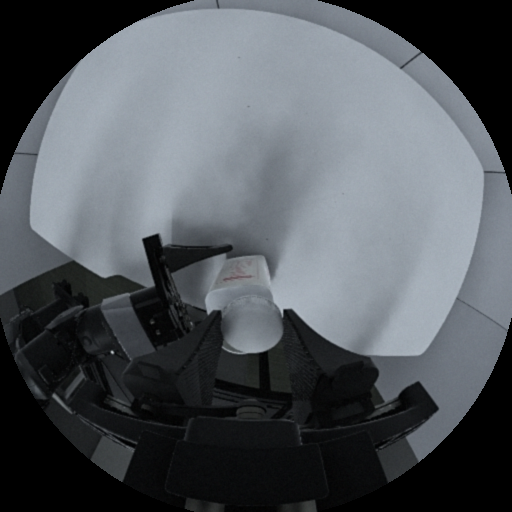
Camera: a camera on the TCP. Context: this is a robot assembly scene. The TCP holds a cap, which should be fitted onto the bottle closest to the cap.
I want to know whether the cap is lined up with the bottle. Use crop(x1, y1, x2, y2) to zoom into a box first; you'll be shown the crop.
crop(210, 250, 340, 380)
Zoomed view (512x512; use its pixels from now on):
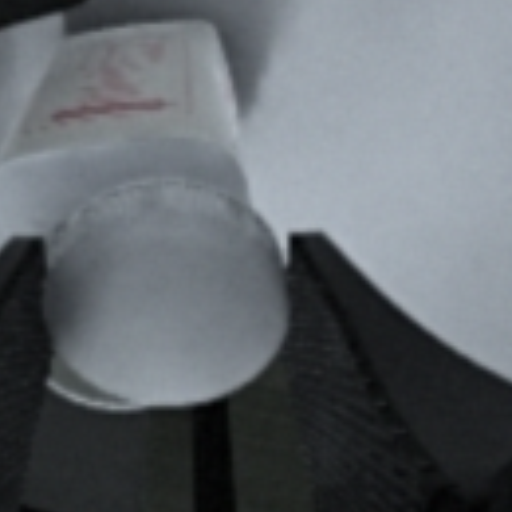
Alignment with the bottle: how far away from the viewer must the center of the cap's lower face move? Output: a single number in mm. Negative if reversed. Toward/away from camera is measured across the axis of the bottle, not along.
18
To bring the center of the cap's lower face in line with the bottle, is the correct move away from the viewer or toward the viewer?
away
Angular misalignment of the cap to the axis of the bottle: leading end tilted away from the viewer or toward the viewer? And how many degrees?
away, 1 degree
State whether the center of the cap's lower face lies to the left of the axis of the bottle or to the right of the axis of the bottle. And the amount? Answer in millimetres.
right, 9 mm
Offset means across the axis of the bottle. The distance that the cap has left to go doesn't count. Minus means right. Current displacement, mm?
-9 mm
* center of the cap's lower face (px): (167, 281)
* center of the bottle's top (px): (113, 344)
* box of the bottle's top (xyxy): [18, 268, 209, 409]
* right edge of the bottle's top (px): (210, 351)
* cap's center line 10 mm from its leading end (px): (166, 316)
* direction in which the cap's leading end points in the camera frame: [-0.01, -0.23, 0.97]
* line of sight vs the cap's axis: 34 degrees
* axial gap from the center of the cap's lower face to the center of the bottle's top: 3 mm
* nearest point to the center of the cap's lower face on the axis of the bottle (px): (112, 353)
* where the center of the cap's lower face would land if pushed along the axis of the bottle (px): (167, 272)
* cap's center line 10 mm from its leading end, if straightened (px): (166, 317)
